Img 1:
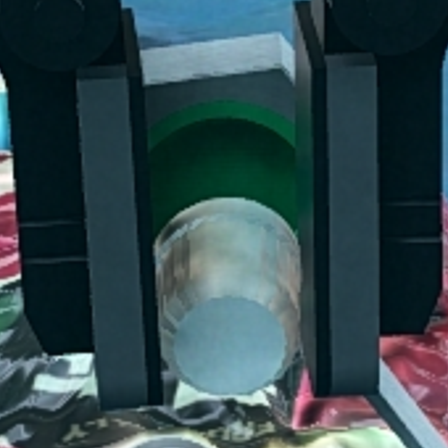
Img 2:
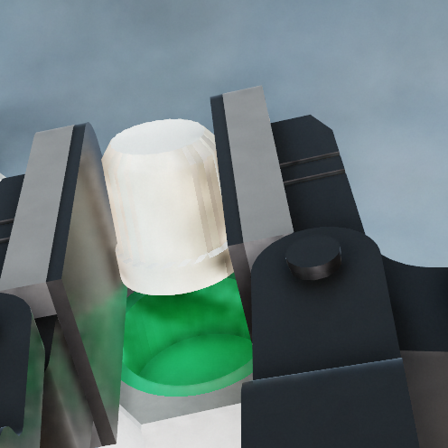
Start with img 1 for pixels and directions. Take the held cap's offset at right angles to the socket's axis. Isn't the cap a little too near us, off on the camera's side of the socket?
No

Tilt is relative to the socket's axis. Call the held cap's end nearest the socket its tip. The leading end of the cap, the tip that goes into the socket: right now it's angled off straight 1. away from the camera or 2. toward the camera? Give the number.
2
